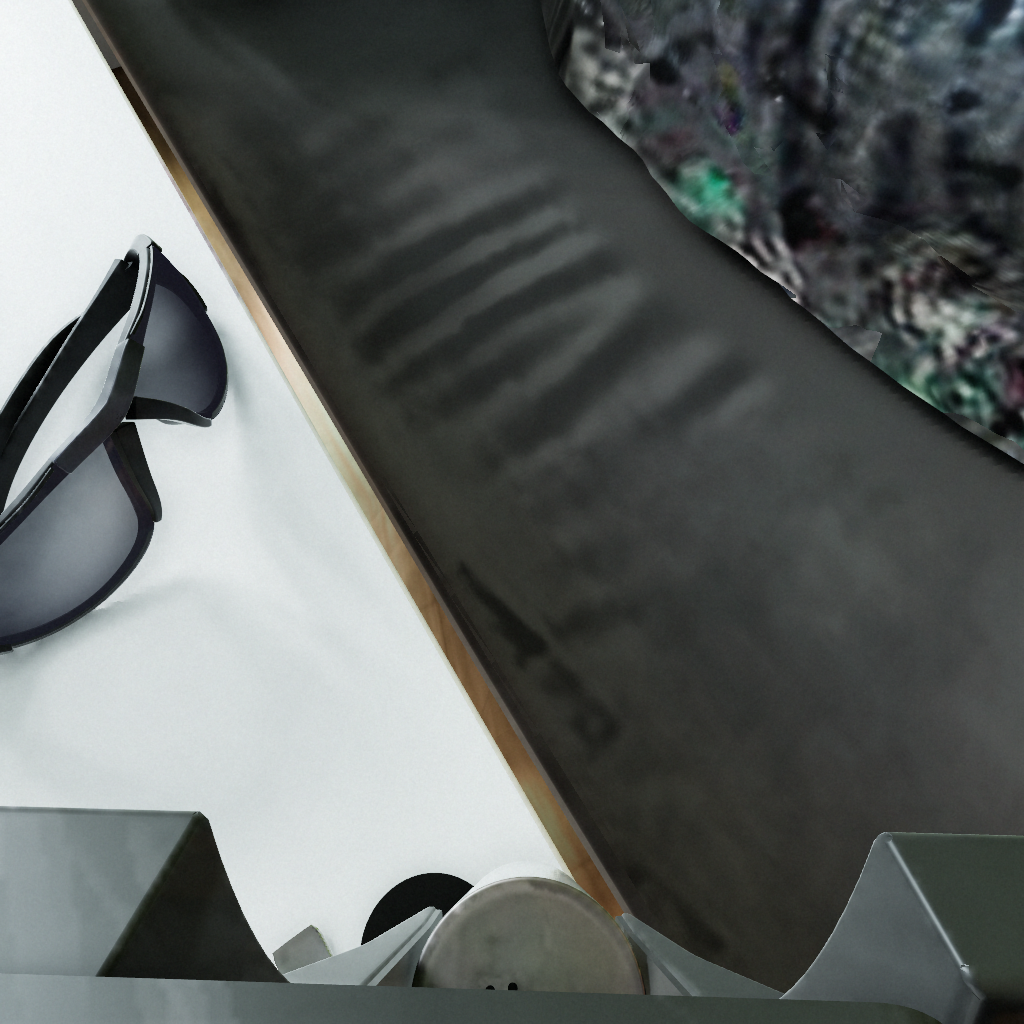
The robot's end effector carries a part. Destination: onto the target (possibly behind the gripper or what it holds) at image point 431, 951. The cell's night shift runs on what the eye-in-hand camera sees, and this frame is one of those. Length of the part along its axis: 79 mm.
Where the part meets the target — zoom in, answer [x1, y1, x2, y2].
[180, 434, 770, 1024]
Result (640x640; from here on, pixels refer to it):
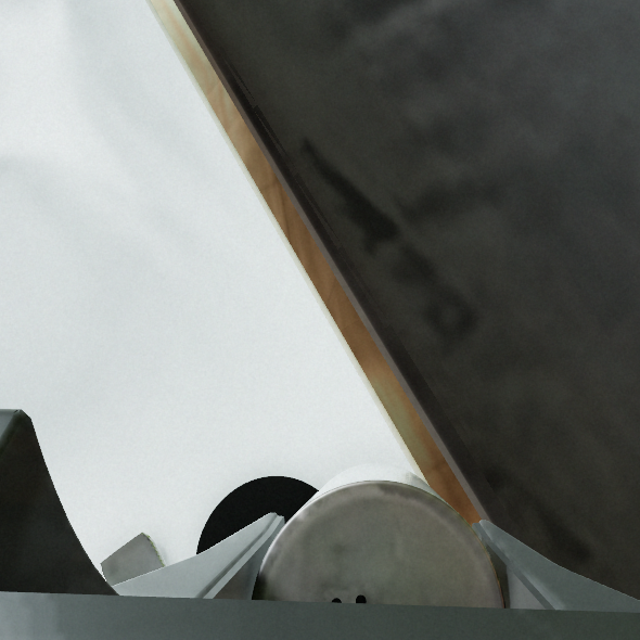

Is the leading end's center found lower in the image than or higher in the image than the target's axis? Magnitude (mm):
2.7 mm higher

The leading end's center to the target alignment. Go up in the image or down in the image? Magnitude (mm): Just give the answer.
2.7 mm down

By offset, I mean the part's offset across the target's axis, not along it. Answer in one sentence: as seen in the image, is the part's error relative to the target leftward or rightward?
Its error is rightward.

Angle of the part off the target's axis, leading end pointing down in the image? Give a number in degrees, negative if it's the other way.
-4

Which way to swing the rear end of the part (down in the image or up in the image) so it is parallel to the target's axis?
Up

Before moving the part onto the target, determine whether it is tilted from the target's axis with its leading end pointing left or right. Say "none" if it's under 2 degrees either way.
none

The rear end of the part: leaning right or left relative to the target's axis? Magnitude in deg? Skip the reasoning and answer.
1 degree right

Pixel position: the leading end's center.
(376, 547)

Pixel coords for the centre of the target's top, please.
(272, 561)

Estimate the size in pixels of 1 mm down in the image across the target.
5.4

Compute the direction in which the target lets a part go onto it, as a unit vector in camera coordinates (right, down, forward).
[0.03, 0.43, 0.90]

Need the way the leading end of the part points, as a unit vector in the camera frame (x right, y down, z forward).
[0.02, 0.37, 0.93]

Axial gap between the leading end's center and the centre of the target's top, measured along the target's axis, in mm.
Unclear when looking along the axis: probably 0 to 10 mm. A side view would settle it.

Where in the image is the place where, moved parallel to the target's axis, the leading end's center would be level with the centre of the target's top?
(377, 546)

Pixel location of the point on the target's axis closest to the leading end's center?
(270, 562)

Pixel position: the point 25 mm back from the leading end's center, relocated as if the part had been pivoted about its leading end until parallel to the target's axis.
(374, 553)

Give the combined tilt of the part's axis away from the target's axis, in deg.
4
